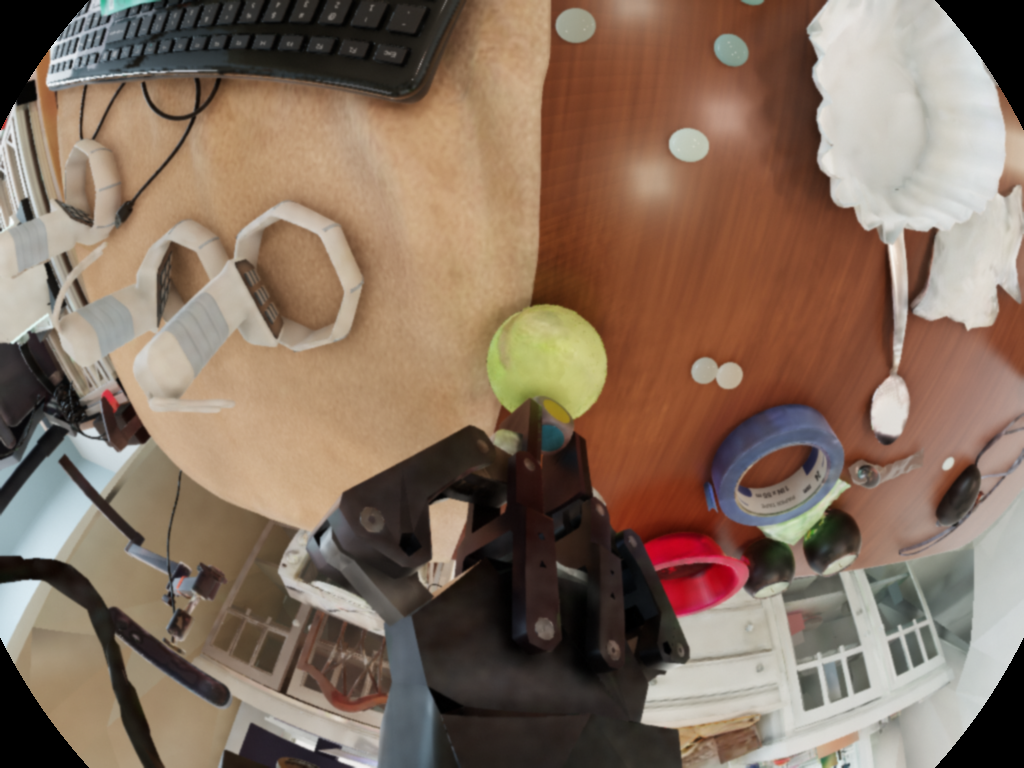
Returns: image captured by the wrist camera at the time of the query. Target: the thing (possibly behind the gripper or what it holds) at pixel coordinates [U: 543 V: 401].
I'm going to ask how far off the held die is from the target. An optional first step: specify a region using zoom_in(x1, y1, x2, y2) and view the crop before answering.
zoom_in(490, 350, 590, 450)
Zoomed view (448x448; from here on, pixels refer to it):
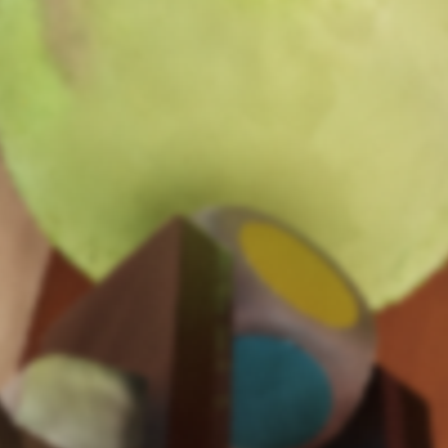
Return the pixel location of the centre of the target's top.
(237, 232)
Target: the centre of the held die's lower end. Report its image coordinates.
(237, 285)
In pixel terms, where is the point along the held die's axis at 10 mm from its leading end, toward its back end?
(241, 341)
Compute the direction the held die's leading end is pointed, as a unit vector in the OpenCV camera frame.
[0.02, -0.50, 0.87]
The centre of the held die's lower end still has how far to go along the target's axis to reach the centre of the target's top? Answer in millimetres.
3.1 mm
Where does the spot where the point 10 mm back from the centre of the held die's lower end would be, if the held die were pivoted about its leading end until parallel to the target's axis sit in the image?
(232, 348)
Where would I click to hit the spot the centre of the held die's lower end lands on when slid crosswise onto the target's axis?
(236, 250)
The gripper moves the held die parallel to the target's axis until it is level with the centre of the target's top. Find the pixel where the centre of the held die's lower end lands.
(239, 267)
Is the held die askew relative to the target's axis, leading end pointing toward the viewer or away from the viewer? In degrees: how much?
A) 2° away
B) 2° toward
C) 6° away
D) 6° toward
C
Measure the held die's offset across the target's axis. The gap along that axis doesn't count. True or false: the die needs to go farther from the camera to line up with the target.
False
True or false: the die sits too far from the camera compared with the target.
True
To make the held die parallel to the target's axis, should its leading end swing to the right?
yes
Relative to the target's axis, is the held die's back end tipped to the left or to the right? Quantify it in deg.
5° right
